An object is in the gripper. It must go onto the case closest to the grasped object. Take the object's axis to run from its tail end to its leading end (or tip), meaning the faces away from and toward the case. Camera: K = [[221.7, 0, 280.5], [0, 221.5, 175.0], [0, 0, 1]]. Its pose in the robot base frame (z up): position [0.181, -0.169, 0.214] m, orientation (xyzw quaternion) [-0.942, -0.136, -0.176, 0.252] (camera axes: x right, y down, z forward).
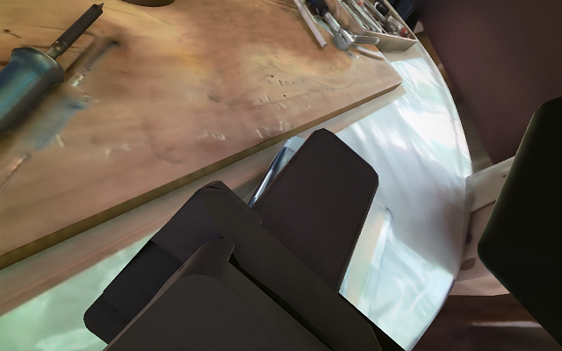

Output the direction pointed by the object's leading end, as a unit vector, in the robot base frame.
[-0.01, -0.03, -1.00]
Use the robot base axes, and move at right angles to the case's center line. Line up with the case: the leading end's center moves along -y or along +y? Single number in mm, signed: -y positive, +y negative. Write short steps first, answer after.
Move down in the image ≈ 12.4 mm, along [0.63, -0.77, 0.00]
Move farther from the camera ≈ 0.0 mm, along [0.77, 0.63, 0.00]
y: 12.4 × -0.77 + 0.0 × 0.63 = -9.5 mm
So: 9.5
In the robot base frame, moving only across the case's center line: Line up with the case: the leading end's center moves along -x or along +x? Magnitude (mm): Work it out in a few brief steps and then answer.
Move down in the image ≈ 12.4 mm, along [0.63, -0.77, 0.00]
Move farther from the camera ≈ 0.0 mm, along [0.77, 0.63, 0.00]
x: 12.4 × 0.63 + 0.0 × 0.77 = 7.8 mm
So: 7.8 mm +x
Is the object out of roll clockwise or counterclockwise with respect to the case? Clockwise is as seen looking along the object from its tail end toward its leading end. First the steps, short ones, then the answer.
Across its leading end, its midline runs from [274, 177] to [351, 243]
Matched to the case, that would run from [269, 185] to [353, 234]
So it's rolled about 13° clockwise
So: clockwise
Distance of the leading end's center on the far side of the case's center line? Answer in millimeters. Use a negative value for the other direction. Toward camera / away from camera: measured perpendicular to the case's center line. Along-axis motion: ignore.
0.0
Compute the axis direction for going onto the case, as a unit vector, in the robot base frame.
[0.00, 0.00, -1.00]
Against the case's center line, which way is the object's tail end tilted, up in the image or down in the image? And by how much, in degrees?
1 degree up
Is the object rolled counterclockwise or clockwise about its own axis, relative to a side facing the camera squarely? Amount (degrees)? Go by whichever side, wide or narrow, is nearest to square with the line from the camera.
22 degrees counterclockwise
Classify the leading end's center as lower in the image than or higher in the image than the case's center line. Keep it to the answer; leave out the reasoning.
higher
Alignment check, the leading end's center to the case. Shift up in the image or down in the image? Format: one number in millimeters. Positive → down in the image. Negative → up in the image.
12.4
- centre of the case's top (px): [302, 233]
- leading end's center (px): [312, 210]
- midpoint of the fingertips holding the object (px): [283, 256]
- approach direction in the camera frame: [-0.40, 0.43, 0.81]
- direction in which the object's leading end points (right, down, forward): [-0.41, 0.45, 0.79]
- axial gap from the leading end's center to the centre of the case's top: 28.6 mm
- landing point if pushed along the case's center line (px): [295, 220]
